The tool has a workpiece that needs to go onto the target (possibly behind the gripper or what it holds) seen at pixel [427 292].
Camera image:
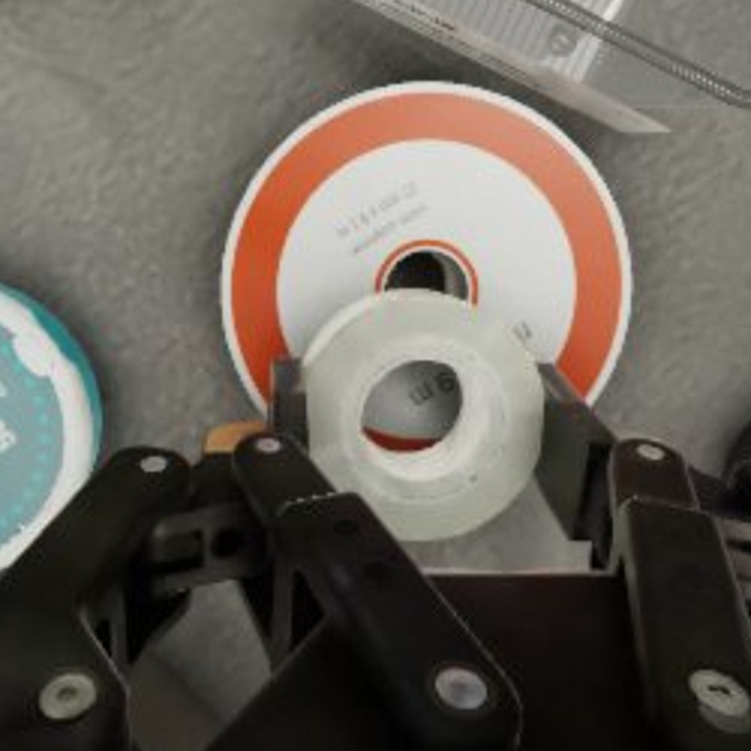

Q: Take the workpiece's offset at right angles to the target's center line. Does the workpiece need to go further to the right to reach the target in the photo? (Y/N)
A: Y
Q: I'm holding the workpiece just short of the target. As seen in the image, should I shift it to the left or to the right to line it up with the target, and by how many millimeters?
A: To the right, 3.6 mm
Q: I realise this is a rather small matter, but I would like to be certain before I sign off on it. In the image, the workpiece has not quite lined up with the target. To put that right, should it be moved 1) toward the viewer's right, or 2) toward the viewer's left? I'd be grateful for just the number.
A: 1
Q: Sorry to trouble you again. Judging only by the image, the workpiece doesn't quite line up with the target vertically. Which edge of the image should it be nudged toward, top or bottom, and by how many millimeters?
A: Top, 24.2 mm
